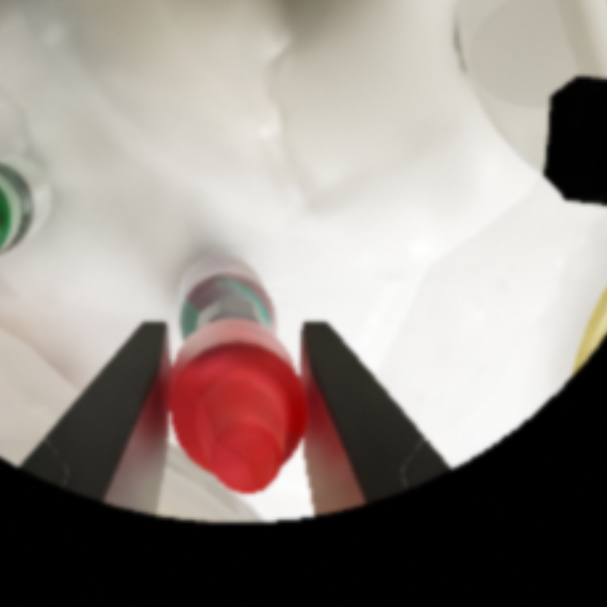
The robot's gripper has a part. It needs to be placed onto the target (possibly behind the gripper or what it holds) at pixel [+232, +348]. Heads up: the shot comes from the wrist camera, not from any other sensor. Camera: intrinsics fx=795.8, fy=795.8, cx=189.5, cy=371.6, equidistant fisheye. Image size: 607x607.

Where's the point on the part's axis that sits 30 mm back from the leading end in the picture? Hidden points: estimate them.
(236, 451)

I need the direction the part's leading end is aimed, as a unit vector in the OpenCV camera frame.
[0.04, -0.28, 0.96]

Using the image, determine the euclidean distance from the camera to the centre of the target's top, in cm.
16.8 cm

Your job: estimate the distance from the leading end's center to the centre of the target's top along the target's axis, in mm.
39.0 mm

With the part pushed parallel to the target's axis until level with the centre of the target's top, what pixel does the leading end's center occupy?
(228, 325)

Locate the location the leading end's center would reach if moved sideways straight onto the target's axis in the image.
(238, 411)

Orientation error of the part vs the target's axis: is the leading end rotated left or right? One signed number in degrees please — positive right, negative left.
1

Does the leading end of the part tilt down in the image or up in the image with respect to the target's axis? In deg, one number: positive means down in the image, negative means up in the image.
1

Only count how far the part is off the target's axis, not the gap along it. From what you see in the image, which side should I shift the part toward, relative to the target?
The right

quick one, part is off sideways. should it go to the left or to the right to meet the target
to the right

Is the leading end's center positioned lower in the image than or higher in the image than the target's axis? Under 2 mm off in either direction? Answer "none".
higher

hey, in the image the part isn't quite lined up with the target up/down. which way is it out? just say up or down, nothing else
up
